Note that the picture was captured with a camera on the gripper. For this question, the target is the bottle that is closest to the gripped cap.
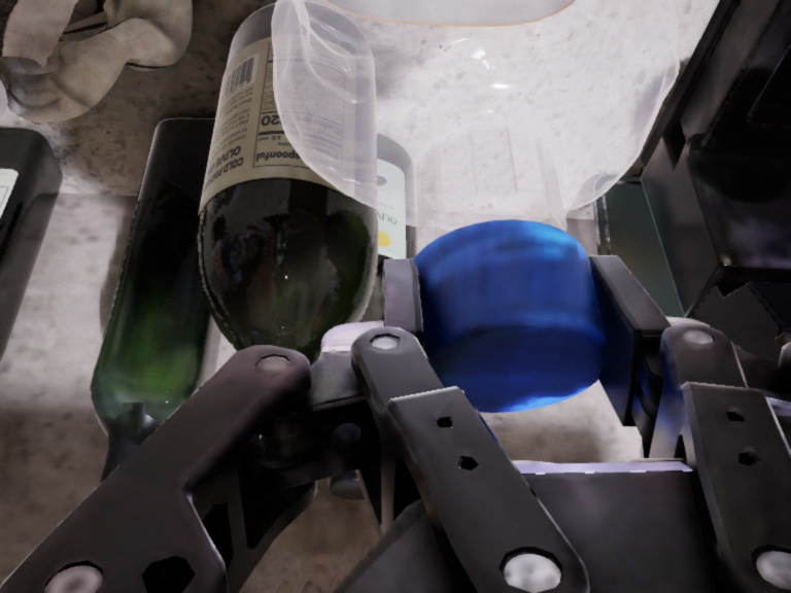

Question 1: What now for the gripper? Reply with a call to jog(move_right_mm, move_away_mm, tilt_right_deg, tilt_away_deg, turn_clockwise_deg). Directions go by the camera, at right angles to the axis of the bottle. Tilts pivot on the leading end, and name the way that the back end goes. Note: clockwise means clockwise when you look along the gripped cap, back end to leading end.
jog(-0.2, 2.5, 0, -3, 0)
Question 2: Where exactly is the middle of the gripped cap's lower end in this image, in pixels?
[496, 273]
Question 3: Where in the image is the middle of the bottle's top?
[491, 243]
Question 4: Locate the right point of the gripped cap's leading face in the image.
[588, 261]
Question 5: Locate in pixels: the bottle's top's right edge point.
[567, 233]
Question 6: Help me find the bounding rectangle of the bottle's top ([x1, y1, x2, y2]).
[418, 191, 565, 286]
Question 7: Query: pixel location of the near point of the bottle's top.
[485, 191]
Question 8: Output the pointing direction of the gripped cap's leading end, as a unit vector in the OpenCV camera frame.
[-0.03, -0.84, 0.54]
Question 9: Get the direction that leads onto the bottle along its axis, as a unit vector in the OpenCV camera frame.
[-0.02, -0.81, 0.59]
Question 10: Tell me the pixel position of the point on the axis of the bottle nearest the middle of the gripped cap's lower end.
[496, 279]
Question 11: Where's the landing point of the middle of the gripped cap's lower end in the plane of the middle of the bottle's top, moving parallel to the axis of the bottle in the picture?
[491, 236]
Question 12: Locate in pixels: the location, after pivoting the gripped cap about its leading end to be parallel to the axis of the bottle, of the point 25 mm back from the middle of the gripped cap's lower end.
[507, 366]
